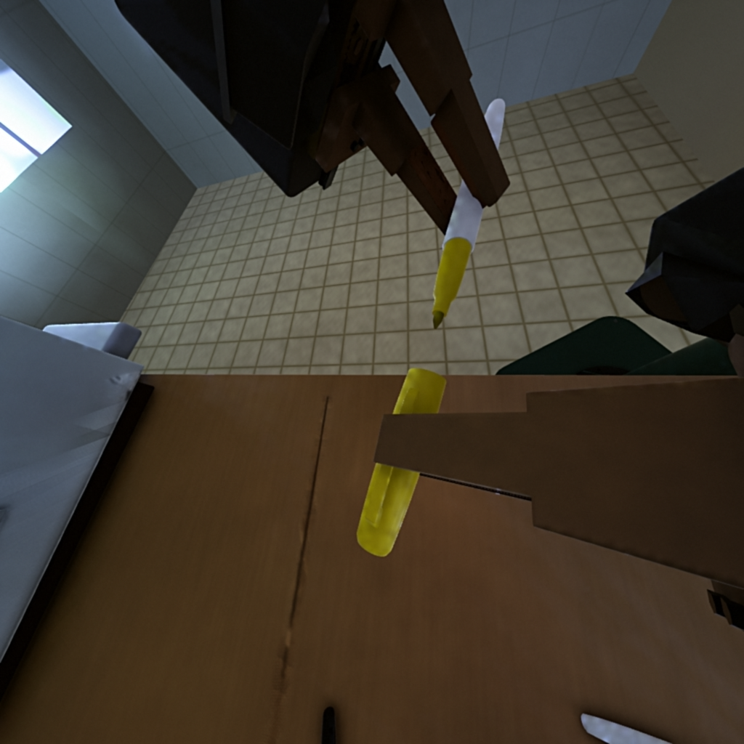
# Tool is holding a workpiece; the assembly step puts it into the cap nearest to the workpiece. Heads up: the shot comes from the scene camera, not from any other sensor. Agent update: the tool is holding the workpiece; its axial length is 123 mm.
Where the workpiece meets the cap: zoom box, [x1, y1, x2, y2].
[350, 220, 530, 400]
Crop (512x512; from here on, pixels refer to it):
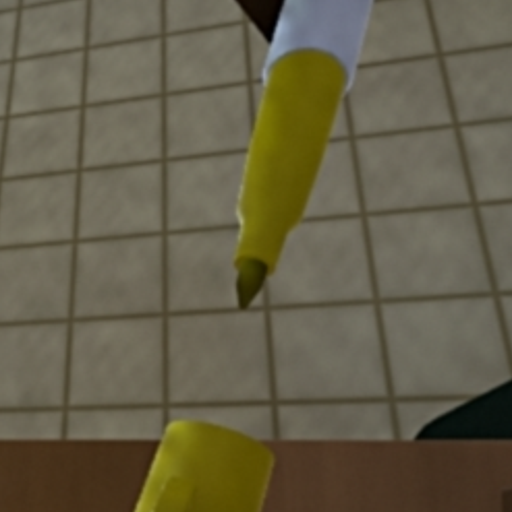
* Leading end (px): (242, 307)
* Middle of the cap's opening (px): (218, 444)
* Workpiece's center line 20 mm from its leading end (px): (279, 176)
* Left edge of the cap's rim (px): (172, 430)
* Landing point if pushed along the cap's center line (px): (200, 433)
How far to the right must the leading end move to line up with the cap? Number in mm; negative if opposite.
2.4
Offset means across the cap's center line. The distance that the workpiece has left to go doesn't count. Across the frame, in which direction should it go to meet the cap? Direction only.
right
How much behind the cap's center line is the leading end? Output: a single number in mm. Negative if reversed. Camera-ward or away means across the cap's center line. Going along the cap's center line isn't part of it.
-2.1
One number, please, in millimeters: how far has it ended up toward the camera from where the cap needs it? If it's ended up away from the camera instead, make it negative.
+2.1 mm
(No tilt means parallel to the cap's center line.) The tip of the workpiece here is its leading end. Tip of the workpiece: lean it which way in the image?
Left
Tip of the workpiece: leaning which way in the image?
Right
